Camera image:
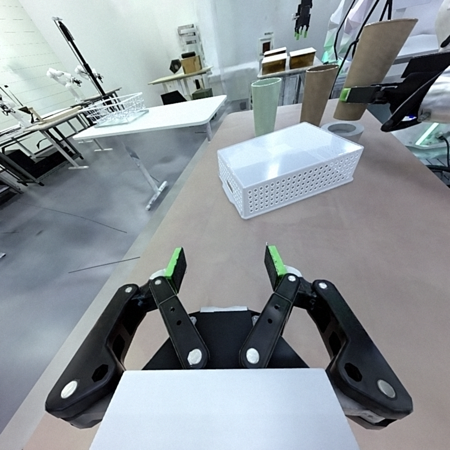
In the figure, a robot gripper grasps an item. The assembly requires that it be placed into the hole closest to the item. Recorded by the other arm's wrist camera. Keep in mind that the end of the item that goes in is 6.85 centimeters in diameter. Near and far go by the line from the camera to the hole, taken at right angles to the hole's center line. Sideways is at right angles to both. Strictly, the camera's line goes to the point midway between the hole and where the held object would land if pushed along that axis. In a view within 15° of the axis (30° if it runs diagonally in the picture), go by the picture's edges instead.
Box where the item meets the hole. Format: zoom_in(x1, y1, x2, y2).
zoom_in(270, 0, 450, 180)
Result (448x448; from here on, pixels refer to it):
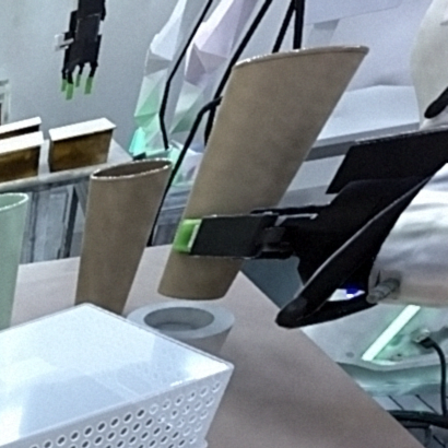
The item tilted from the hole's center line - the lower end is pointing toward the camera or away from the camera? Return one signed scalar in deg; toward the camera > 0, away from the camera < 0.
9
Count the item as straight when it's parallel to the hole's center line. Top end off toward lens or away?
away
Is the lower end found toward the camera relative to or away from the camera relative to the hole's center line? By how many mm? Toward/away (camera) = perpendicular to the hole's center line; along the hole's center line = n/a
Unclear from this view: somewhere between 5.0 mm toward and 7.0 mm away. A closer look or another angle would help.
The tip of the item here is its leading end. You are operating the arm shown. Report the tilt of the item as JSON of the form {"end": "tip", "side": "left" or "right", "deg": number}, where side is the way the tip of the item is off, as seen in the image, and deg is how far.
{"end": "tip", "side": "left", "deg": 4}
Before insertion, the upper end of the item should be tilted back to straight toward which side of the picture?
Left
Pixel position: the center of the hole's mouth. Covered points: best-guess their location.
(178, 318)
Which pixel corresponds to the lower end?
(189, 294)
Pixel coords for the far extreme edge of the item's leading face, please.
(190, 289)
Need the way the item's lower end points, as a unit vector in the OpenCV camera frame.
[0.03, 0.70, 0.71]
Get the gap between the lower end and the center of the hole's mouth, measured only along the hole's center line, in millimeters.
23.3 mm
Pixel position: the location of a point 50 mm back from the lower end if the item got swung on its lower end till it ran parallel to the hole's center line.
(211, 237)
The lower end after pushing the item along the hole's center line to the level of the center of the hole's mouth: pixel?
(180, 317)
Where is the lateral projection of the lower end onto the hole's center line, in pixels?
(186, 295)
